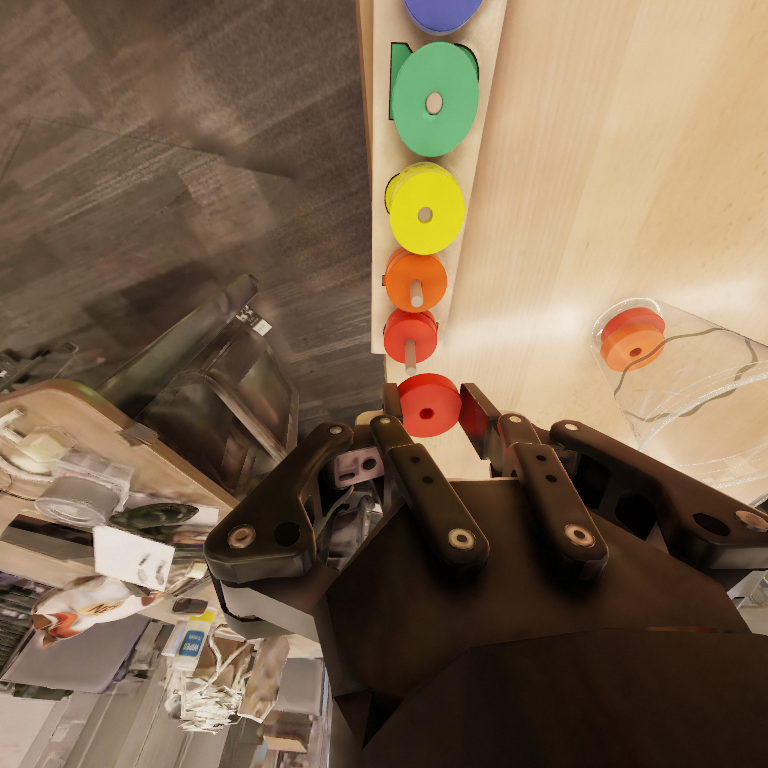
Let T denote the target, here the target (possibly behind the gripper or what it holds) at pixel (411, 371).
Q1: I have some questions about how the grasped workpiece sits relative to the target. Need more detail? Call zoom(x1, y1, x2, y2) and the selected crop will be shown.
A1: zoom(370, 320, 480, 430)
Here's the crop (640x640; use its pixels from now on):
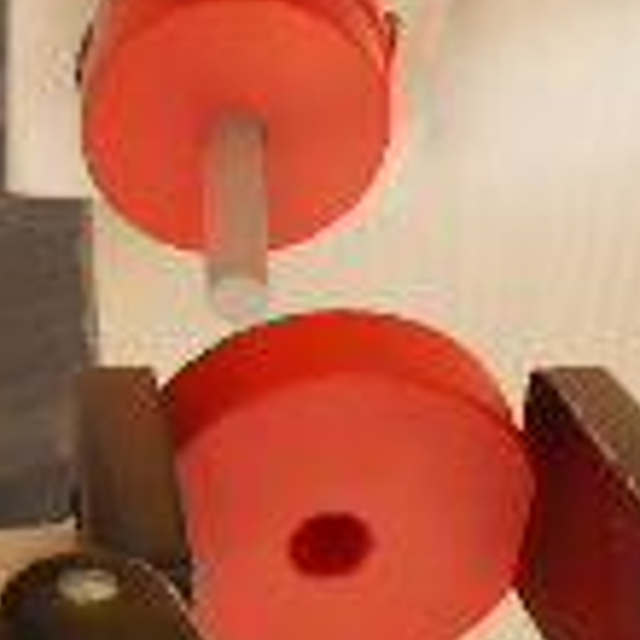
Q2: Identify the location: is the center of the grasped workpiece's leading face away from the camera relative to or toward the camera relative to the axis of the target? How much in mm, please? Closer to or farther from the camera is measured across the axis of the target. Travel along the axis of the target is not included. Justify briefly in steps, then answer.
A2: Leading end at [317, 469], target at [239, 302]
Gap along the axis ≈ 26.7 mm
Pushed straight on, it lands at [300, 290]
Its miss has a component of 6.5 px toward the camera
Scale that way ≈ 7.44 px/mm
Offset = 6.5 / 7.44 = 0.9 mm
So: toward, 0.9 mm
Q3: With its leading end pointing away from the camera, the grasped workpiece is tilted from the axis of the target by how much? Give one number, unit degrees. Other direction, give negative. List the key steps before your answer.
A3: Leading end at [317, 469]
10 mm back along its center line: [336, 540]
If it were straight, that would be at [325, 547]
The difference has a component of 5.8 px toward the camera
At about 7.75 px/mm, that's 5.8 / 7.75 = 0.7 mm
Its tail end leans asin(0.7 / 10) = 4° that way, so its leading end points away from the camera
So: 4
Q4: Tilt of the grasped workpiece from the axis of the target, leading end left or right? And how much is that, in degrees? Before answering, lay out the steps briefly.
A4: Leading end at [317, 469]
10 mm back along its center line: [336, 540]
If it were straight, that would be at [325, 547]
The difference has a component of 11.3 px right
At about 11.32 px/mm, that's 11.3 / 11.32 = 1.0 mm
Its tail end leans asin(1.0 / 10) = 6° that way, so its leading end points left
So: left, 6°
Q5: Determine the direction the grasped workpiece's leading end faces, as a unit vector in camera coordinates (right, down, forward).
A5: [-0.06, -0.59, 0.81]
